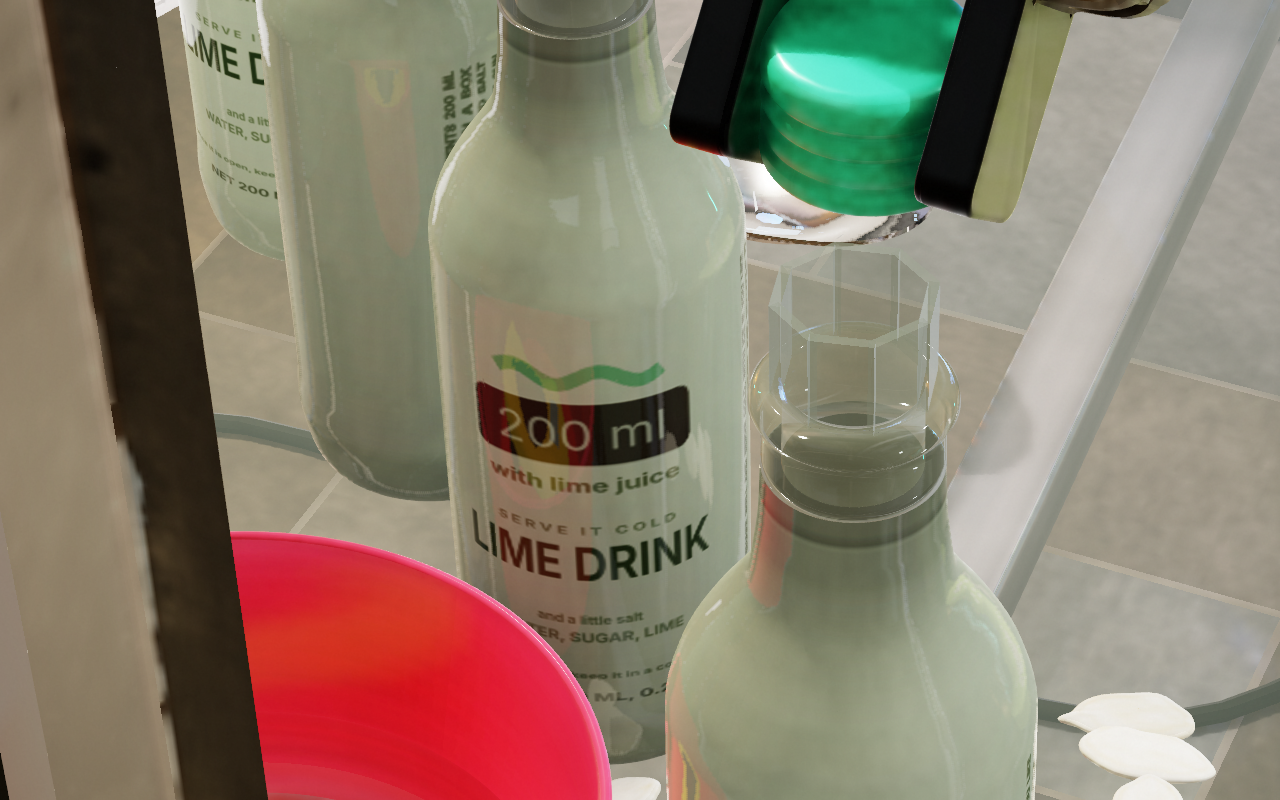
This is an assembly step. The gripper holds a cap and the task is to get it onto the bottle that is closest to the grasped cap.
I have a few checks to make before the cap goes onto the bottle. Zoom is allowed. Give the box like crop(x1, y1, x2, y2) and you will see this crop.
crop(550, 10, 1070, 530)
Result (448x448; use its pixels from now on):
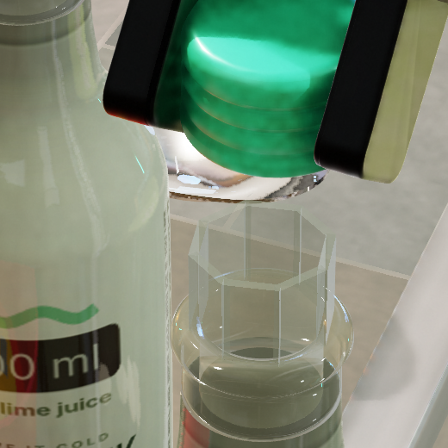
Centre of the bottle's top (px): (262, 244)
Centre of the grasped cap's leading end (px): (275, 122)
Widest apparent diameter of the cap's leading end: 190 px
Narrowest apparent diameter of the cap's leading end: 117 px
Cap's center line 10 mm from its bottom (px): (276, 63)
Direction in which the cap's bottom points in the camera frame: [0.02, 0.74, 0.67]
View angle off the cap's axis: 52 degrees
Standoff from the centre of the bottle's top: 13 mm
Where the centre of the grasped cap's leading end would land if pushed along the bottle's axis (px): (274, 197)
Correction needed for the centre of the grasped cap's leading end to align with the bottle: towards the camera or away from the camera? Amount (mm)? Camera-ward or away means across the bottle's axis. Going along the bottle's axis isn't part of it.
11 mm towards
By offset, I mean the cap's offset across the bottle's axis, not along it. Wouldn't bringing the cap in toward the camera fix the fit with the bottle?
Yes
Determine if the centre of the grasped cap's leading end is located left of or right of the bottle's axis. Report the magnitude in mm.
2 mm right
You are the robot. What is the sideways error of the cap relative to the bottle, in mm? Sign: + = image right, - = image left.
+2 mm
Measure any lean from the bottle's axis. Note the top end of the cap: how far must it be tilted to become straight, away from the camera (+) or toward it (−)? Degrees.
2°
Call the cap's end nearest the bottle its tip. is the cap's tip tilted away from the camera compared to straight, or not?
yes
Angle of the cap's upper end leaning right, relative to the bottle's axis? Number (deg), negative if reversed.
1
